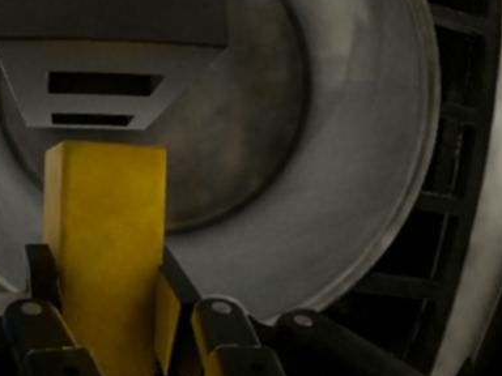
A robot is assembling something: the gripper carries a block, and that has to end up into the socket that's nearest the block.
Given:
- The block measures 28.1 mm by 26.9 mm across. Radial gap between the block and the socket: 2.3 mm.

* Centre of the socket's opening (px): x=102, y=84
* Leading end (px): x=102, y=148
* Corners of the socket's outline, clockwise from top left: x=45, y=71, x=166, y=75, x=149, y=96, x=47, y=93
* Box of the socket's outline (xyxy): [45, 71, 166, 96]
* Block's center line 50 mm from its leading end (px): x=95, y=326
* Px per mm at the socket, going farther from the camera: 0.7
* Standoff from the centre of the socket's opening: 19.8 mm
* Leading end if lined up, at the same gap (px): x=101, y=151
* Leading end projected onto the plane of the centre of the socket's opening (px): x=103, y=79
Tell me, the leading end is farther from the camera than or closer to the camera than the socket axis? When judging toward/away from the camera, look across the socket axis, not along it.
Closer
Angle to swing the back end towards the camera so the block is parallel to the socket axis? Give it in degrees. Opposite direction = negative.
-1
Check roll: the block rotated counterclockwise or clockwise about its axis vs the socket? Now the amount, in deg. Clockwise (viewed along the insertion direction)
Clockwise, 11 deg
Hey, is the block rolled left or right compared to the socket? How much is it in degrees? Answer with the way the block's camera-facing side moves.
Right, 11 deg
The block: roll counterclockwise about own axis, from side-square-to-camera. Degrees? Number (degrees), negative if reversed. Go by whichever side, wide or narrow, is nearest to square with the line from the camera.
-15
